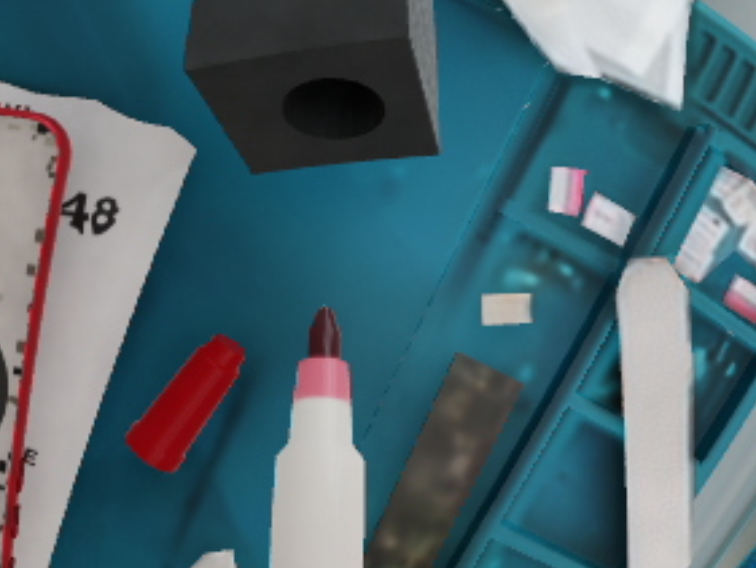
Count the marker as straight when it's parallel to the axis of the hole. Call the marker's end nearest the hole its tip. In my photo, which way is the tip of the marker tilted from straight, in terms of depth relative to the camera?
Toward the camera
